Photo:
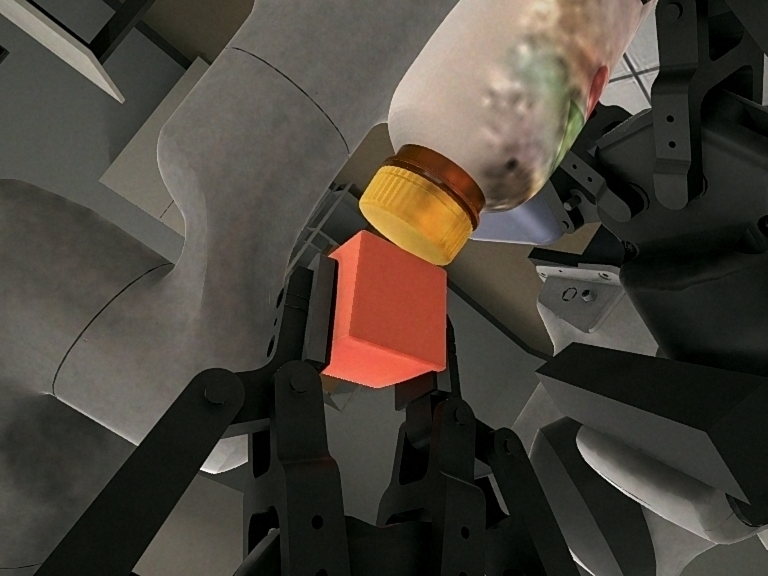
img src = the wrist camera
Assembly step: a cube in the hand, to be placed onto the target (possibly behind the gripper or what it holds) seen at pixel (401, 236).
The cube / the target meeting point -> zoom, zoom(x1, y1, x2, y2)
zoom(290, 170, 540, 420)
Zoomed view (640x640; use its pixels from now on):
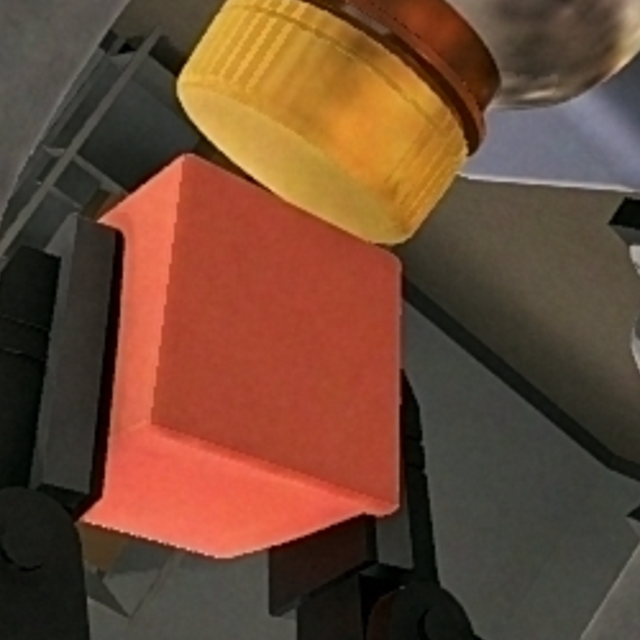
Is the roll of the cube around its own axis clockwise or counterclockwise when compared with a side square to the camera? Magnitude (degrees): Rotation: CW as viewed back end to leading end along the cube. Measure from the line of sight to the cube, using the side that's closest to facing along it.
33 degrees clockwise
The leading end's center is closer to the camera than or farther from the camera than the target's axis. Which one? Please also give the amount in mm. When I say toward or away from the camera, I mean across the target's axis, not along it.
0 mm
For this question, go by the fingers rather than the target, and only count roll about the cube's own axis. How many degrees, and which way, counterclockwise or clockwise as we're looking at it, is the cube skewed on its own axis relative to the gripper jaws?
8 degrees clockwise
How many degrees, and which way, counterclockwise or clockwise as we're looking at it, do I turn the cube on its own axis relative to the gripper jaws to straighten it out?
8 degrees counterclockwise
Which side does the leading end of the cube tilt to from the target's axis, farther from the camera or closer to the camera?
Farther
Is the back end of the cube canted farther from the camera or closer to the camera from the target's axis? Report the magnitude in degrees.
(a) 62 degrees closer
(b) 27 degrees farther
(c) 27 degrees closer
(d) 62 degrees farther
c
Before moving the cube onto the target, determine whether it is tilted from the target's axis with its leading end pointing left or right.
Left
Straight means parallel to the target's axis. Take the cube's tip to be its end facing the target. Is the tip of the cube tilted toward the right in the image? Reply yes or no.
no
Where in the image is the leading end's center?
(219, 257)
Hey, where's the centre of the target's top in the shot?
(285, 169)
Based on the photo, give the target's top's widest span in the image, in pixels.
274
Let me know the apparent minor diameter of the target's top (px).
63
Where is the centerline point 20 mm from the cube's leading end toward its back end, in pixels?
(205, 392)
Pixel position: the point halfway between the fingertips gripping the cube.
(202, 340)
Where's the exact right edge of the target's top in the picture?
(397, 248)
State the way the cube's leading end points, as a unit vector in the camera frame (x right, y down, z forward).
[0.08, -0.88, 0.47]
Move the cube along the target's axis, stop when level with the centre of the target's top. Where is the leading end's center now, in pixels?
(281, 167)
